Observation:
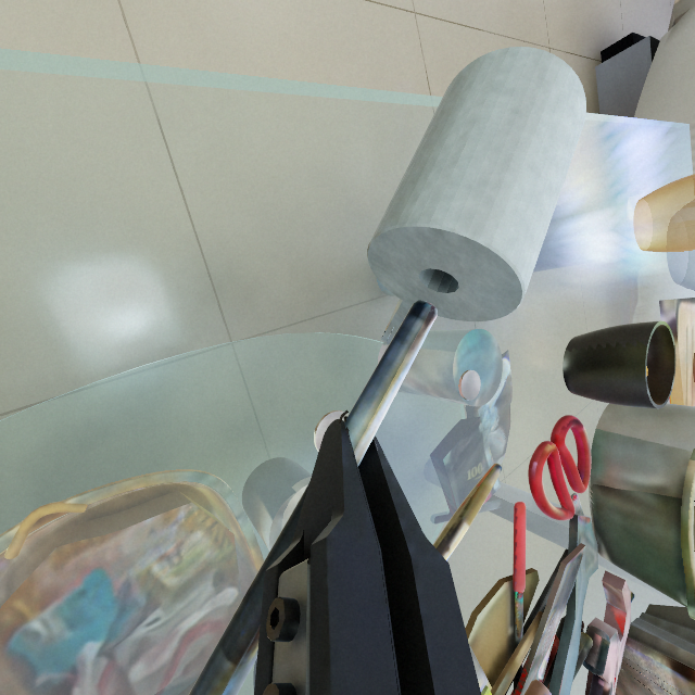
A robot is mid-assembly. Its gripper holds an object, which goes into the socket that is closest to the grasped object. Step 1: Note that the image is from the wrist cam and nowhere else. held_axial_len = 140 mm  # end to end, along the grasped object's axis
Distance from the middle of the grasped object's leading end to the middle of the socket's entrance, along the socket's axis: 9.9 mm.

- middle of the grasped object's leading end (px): (428, 303)
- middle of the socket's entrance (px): (438, 281)
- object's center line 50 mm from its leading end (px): (337, 468)
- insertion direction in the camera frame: [0.42, -0.88, 0.24]
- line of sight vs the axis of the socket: 60 deg
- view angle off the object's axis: 80 deg
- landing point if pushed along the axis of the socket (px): (441, 272)
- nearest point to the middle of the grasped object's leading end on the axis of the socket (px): (425, 311)
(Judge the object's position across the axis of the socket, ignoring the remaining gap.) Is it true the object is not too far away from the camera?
Yes
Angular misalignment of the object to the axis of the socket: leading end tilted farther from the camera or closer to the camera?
closer
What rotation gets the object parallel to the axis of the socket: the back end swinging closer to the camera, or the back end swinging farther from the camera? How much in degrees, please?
closer, 16 deg
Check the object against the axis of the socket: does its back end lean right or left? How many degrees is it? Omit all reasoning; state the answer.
left, 6 deg
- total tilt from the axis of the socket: 17 deg
